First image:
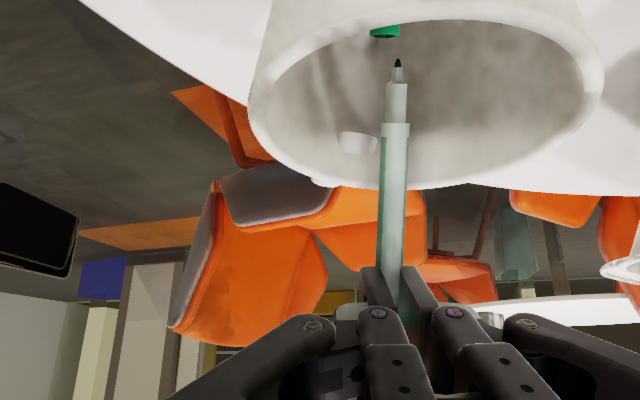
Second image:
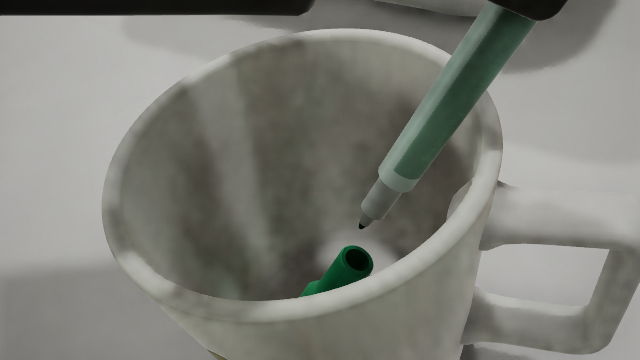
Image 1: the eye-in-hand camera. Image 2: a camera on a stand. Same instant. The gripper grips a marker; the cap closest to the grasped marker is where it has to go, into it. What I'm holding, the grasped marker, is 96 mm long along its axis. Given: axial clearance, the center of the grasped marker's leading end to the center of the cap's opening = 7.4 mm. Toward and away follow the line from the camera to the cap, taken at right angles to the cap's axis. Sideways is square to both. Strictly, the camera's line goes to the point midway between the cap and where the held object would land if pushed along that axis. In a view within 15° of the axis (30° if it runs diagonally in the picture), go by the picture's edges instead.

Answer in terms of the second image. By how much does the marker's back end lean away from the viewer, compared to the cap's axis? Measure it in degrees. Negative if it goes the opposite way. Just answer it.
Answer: 1
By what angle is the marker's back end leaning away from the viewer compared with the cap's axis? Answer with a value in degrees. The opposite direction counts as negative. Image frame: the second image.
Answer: 1
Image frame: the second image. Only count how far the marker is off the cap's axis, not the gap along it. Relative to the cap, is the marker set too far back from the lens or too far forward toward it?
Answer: Too far back from the lens, 3.0 mm.
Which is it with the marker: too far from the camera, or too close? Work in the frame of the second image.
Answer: Too far from the camera, 3.0 mm.
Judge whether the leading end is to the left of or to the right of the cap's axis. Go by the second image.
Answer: left
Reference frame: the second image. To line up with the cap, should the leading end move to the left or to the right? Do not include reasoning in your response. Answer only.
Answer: right
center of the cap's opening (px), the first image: (384, 36)
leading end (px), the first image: (398, 58)
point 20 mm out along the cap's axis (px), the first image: (381, 96)
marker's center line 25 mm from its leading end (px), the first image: (394, 132)
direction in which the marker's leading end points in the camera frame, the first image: [0.01, -0.98, -0.21]
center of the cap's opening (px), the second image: (357, 259)
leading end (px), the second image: (359, 228)
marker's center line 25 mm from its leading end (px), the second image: (402, 167)
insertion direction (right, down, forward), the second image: [-0.37, 0.64, 0.68]
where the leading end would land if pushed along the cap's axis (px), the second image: (349, 243)
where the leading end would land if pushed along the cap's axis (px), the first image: (399, 35)
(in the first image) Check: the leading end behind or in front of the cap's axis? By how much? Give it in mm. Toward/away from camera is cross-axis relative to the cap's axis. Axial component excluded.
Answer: 1.7 mm in front
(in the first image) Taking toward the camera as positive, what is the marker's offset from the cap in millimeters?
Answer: 1.7 mm
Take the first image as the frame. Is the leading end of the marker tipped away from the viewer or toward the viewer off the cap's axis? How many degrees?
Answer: 1° toward
